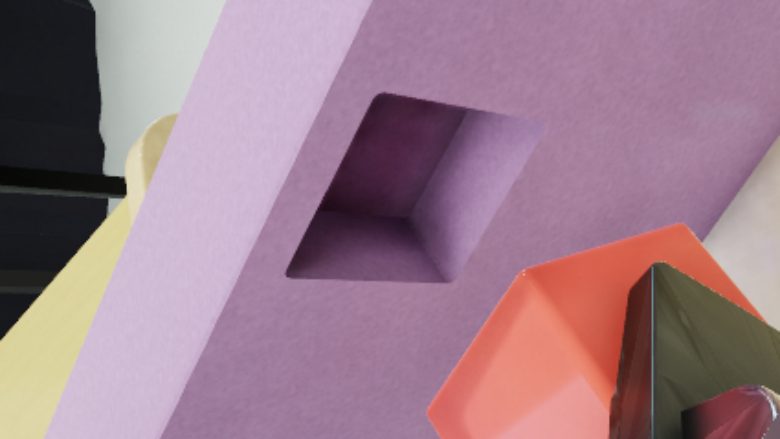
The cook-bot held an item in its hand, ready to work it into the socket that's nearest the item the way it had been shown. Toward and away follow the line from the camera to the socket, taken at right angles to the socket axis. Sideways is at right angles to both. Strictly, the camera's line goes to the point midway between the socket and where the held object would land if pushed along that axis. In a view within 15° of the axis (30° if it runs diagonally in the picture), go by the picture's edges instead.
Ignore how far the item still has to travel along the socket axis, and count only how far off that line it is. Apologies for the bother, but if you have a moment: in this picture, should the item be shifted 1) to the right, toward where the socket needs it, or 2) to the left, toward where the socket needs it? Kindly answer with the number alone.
2

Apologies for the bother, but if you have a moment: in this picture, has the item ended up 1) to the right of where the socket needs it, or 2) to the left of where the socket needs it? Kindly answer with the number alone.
1

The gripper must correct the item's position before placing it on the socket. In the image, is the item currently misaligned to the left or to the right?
To the right

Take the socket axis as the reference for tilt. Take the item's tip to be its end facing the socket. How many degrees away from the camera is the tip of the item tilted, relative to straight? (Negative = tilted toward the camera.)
-13°

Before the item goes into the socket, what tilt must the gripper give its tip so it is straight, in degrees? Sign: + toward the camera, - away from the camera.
-13°

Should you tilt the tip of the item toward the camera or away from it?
away
